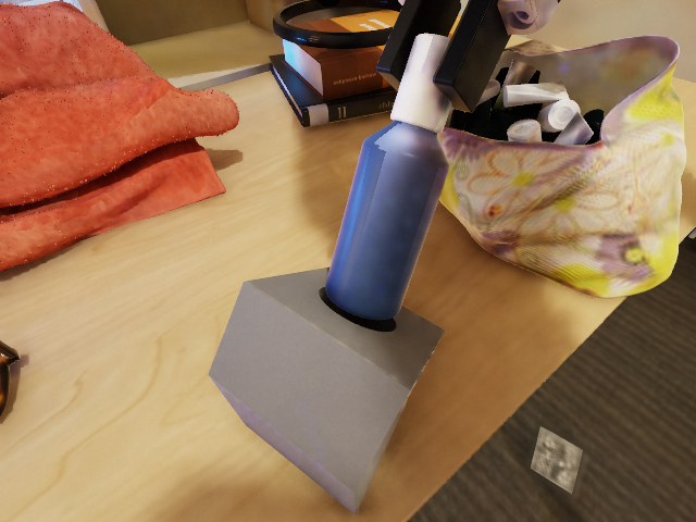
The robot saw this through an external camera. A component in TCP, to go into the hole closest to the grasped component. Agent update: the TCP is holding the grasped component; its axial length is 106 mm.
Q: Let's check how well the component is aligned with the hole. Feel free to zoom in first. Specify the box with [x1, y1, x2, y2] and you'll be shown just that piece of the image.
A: [190, 0, 590, 400]
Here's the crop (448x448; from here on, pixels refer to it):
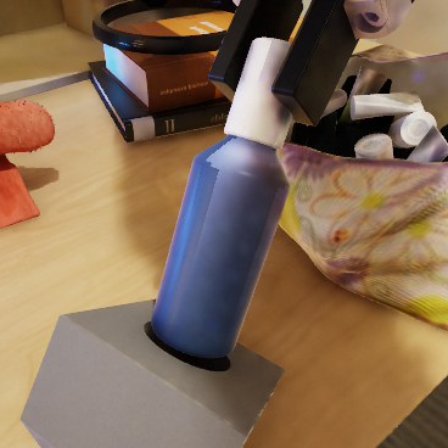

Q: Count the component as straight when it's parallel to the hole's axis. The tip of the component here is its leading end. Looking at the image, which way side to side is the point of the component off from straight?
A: Right

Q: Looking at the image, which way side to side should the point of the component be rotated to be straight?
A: Left

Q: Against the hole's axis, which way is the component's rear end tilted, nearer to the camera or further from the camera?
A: nearer

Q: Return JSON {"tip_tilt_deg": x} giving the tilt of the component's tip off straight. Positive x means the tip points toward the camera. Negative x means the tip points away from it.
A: {"tip_tilt_deg": -8}
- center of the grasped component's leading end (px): [191, 336]
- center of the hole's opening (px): [187, 344]
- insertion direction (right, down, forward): [-0.40, 0.89, 0.23]
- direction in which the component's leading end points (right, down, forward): [-0.27, 0.90, 0.35]
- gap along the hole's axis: 3.8 mm
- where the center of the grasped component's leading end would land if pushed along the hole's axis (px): [187, 344]
